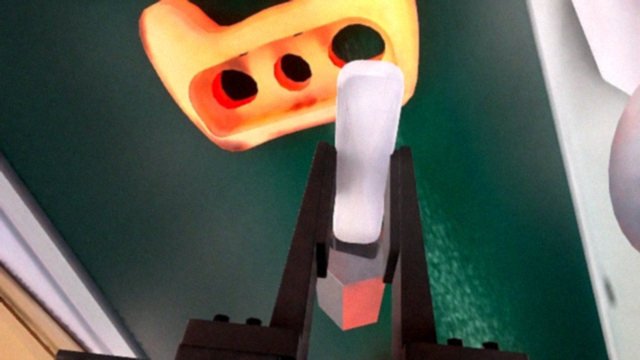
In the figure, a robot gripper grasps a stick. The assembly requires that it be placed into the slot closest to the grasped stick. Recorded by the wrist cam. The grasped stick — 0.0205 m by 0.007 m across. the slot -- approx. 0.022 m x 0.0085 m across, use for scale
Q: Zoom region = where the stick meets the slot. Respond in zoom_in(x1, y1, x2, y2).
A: zoom_in(240, 100, 450, 310)
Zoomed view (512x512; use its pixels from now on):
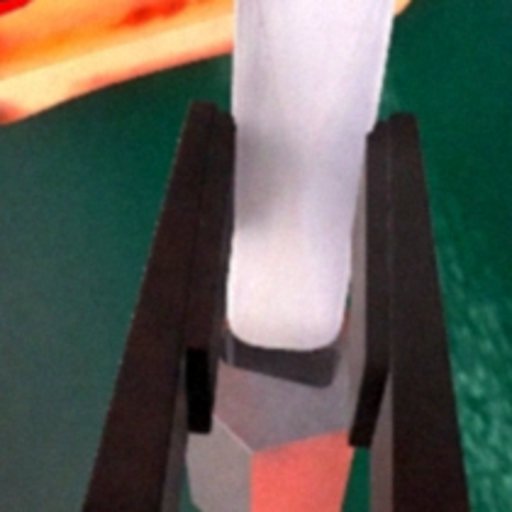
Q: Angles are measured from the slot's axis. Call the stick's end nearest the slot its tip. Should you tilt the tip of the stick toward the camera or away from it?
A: away
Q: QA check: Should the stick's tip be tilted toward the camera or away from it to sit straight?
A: The tip should be tilted 7.4° away from the camera.
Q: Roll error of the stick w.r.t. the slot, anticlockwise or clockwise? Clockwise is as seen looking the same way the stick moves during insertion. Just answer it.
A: Anticlockwise
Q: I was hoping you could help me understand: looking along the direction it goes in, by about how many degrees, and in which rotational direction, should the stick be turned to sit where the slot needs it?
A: 11.2° clockwise
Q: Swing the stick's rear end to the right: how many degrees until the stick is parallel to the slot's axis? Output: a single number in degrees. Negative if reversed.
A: -1.1
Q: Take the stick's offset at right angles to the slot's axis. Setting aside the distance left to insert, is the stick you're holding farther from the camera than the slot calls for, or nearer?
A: Farther
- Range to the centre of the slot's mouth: 18.8 cm
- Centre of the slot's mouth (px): (278, 356)
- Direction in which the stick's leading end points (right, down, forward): [0.01, 0.69, 0.73]
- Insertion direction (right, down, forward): [0.04, 0.59, 0.81]
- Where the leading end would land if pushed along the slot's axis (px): (282, 344)
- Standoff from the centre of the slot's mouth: 2 mm
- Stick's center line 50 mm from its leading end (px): (300, 140)
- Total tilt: 7.5 degrees
